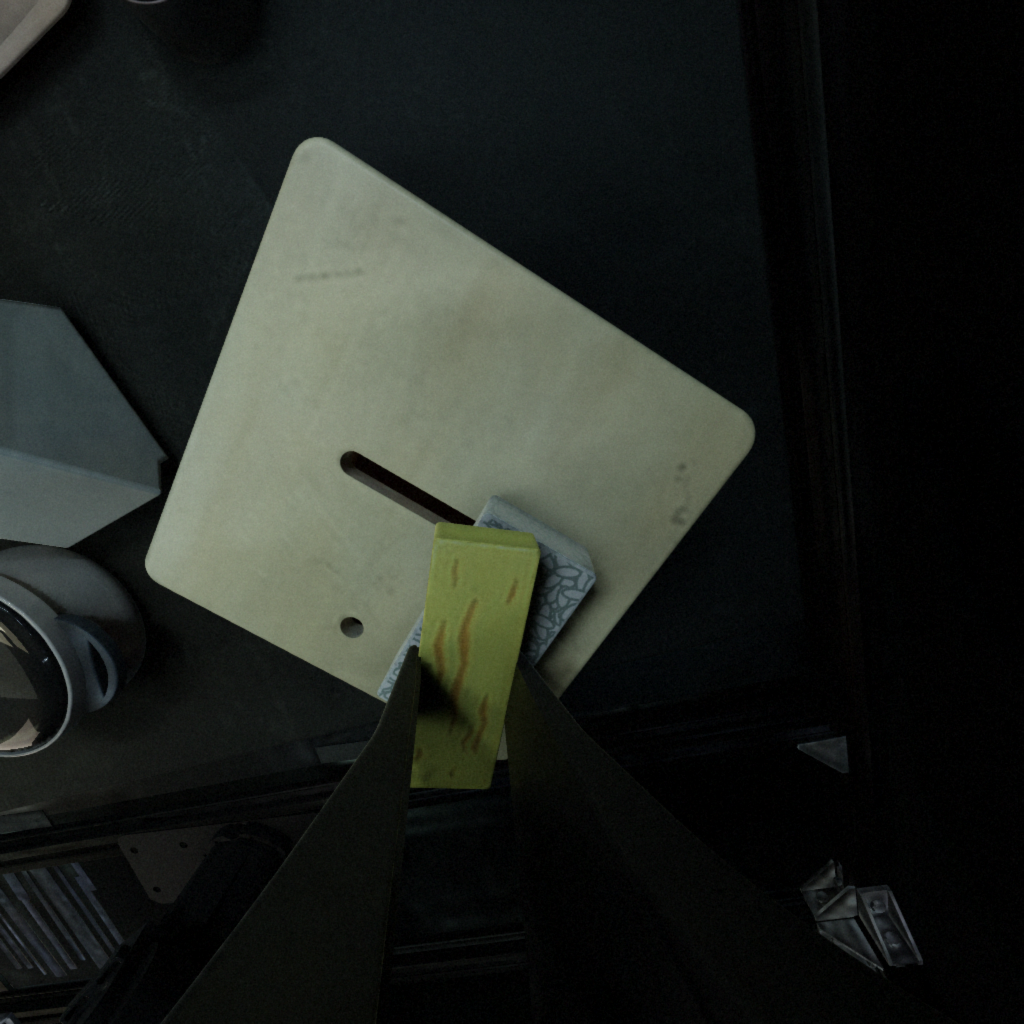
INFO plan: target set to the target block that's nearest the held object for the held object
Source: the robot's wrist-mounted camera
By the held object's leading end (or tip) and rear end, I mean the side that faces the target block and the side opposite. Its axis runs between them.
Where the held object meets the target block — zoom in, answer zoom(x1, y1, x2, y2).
zoom(230, 350, 640, 760)
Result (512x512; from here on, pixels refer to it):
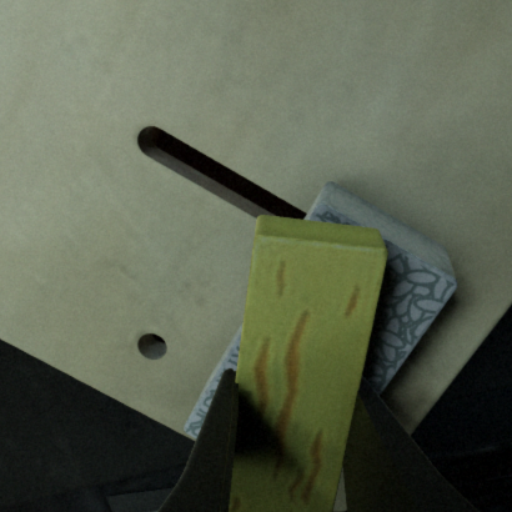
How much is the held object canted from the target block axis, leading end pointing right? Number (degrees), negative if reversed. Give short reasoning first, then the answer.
Leading end at x=293, y=377
10 mm back along its center line: x=294, y=408
If it were straight, that would be at x=285, y=406
The difference has a component of 8.7 px right
At about 4.87 px/mm, that's 8.7 / 4.87 = 1.8 mm
Its rear end leans asin(1.8 / 10) = 10° that way, so its leading end points left
Final answer: -10
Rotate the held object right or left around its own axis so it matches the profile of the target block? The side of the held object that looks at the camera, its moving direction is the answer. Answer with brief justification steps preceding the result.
Across its leading end, its midline runs from x=235, y=373 to x=348, y=382
Matched to the target block, that would run from x=241, y=356 to x=341, y=397
So it's rolled about 20° left
Final answer: right
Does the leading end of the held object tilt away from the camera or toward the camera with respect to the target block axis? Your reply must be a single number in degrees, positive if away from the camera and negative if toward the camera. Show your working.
If it were straight, the held object would be seen about 35° from end-on
It's seen about 37° from end-on
Its rear end leans 37 - 35 = 2° away from the camera, so its leading end points toward the camera
Final answer: -2
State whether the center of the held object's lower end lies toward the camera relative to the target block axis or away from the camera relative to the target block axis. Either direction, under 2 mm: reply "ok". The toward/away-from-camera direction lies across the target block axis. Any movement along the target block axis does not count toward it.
ok
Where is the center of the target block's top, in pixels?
x=312, y=364
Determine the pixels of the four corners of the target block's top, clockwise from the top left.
x=319, y=206, x=457, y=286, x=305, y=498, x=182, y=435
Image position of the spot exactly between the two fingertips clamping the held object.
x=287, y=381
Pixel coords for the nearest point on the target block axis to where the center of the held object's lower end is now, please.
x=308, y=382
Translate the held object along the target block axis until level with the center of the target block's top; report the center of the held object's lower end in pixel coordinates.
x=297, y=360
